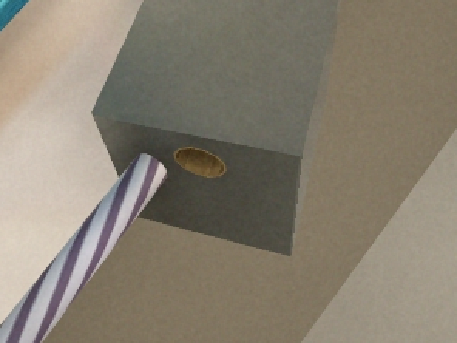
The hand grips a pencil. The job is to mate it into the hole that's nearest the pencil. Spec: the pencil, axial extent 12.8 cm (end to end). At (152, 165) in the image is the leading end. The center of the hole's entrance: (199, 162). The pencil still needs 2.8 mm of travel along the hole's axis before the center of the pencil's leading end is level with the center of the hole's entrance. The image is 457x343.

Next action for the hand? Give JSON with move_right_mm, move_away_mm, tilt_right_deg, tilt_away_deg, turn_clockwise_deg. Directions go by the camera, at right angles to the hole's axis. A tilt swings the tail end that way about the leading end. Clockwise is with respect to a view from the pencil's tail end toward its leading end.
{"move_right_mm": 8.5, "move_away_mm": -2.6, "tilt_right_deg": 15, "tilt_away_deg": 2, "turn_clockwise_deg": 0}
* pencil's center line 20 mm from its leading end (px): (92, 242)
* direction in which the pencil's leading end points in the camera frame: [0.58, -0.68, 0.45]
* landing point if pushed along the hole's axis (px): (157, 153)
